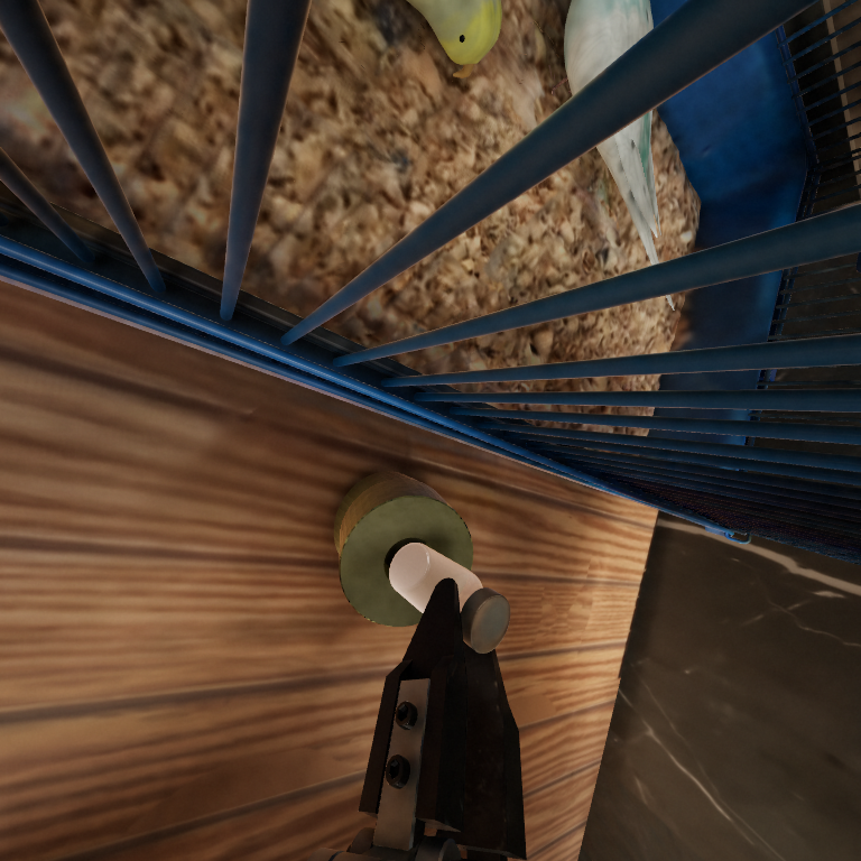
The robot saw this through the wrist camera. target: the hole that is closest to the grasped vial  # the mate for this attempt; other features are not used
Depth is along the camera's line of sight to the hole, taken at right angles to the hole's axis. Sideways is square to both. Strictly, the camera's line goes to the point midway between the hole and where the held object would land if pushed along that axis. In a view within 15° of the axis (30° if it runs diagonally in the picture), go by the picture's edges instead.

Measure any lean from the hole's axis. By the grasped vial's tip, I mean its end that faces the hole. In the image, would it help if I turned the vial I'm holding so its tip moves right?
Yes

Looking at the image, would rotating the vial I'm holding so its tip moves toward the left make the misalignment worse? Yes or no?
Yes

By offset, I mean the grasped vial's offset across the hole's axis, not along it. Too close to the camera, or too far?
Too close.

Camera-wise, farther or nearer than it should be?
Nearer

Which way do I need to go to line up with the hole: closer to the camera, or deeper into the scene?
Deeper into the scene.
